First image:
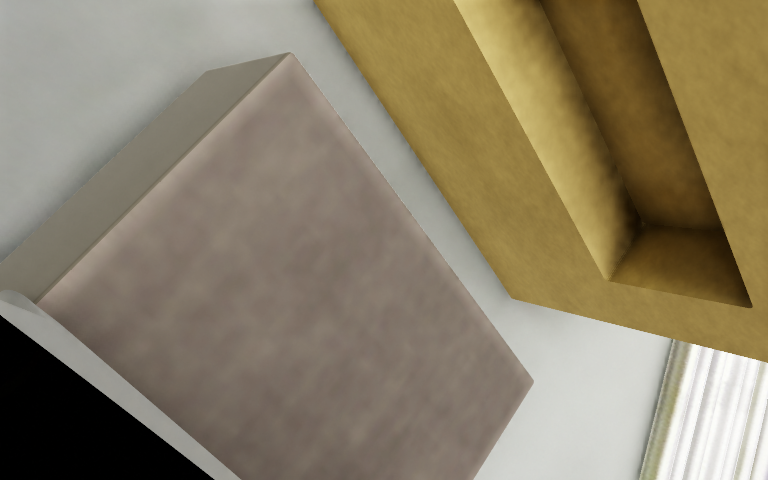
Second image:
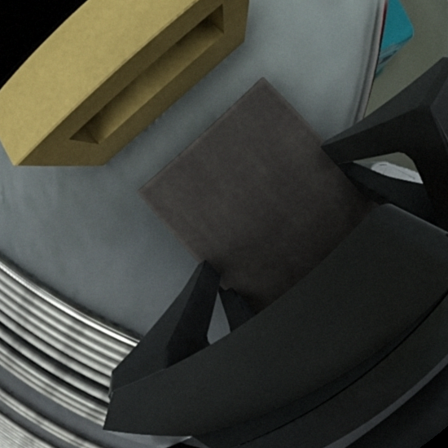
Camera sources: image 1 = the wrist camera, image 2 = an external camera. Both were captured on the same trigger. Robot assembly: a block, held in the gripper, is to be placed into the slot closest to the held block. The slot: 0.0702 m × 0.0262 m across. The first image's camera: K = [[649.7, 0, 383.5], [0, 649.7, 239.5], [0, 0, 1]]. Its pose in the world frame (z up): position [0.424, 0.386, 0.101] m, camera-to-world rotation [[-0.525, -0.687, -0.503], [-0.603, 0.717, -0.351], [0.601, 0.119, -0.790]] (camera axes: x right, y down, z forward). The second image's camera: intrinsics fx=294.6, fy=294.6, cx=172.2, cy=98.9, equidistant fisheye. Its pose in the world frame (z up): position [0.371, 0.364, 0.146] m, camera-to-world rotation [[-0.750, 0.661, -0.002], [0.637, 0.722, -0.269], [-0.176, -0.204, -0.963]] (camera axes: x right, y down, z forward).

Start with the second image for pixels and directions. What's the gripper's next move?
Shift the block 25 mm to the near side. Then slide it straight in.

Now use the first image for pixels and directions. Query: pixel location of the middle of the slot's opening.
(597, 133)

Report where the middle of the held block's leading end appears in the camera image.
(385, 237)

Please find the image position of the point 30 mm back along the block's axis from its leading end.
(261, 390)

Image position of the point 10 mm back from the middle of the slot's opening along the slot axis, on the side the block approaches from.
(562, 182)

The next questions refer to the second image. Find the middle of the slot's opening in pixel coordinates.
(153, 80)

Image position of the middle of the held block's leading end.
(202, 137)

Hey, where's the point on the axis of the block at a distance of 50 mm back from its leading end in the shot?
(279, 221)

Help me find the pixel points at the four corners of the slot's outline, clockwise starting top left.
(68, 139), (222, 3), (224, 34), (99, 144)

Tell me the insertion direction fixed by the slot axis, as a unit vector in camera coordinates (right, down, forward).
[-0.64, -0.72, 0.27]

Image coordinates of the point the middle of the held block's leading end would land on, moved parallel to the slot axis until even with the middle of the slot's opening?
(166, 95)

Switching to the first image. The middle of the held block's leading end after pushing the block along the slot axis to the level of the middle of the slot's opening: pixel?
(472, 133)

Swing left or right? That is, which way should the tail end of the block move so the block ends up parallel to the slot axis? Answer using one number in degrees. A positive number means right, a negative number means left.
-1

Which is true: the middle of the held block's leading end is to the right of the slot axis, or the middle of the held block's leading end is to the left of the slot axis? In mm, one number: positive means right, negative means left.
-15

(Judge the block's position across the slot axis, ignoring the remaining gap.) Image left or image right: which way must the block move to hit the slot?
Image right
